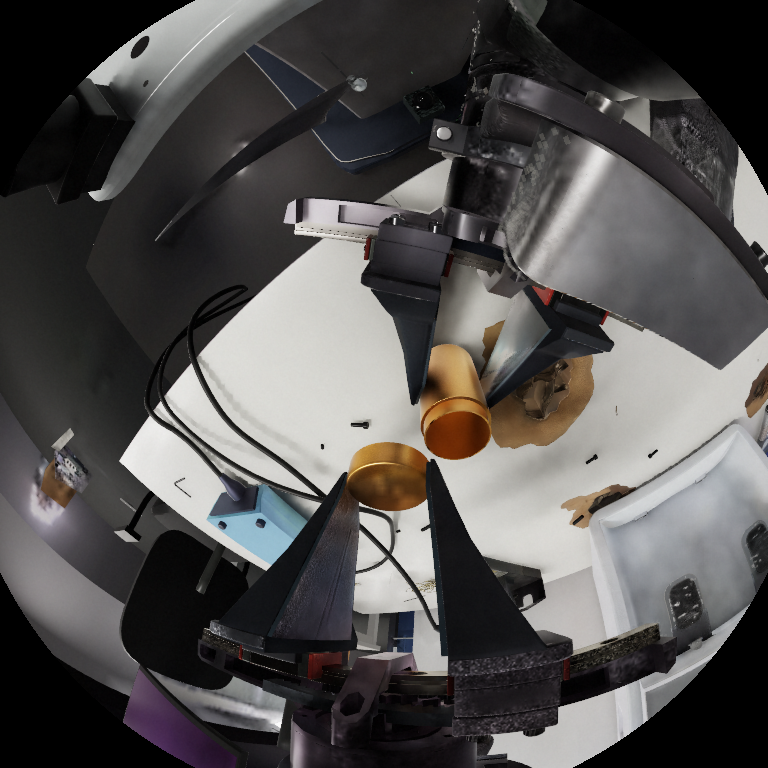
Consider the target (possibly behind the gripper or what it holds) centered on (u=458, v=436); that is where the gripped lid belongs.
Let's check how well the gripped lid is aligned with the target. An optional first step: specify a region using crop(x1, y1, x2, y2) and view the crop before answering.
crop(260, 300, 560, 600)
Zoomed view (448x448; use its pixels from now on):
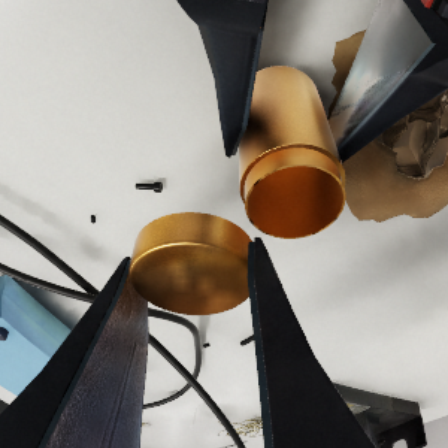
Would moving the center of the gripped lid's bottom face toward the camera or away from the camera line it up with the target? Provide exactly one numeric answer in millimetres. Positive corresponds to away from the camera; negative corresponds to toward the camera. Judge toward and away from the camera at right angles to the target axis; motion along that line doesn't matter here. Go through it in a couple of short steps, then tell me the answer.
Leading end at [194, 254], target at [295, 204]
Gap along the axis ≈ 16.4 mm
Pushed straight on, it lands at [198, 212]
Its miss has a component of 4.7 px away from the camera
Scale that way ≈ 2.41 px/mm
Offset = 4.7 / 2.41 = 2.0 mm
Final answer: -2.0
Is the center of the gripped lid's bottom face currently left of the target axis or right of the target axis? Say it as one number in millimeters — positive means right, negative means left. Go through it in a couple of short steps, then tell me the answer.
Leading end at [194, 254], target at [295, 204]
Gap along the axis ≈ 16.4 mm
Pushed straight on, it lands at [198, 212]
Its miss has a component of 98.0 px left
Scale that way ≈ 3.35 px/mm
Offset = 98.0 / 3.35 = 29.3 mm
Final answer: -29.3
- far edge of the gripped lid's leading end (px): [199, 288]
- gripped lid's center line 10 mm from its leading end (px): [191, 283]
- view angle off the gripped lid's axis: 51°
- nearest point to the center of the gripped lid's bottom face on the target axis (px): [301, 245]
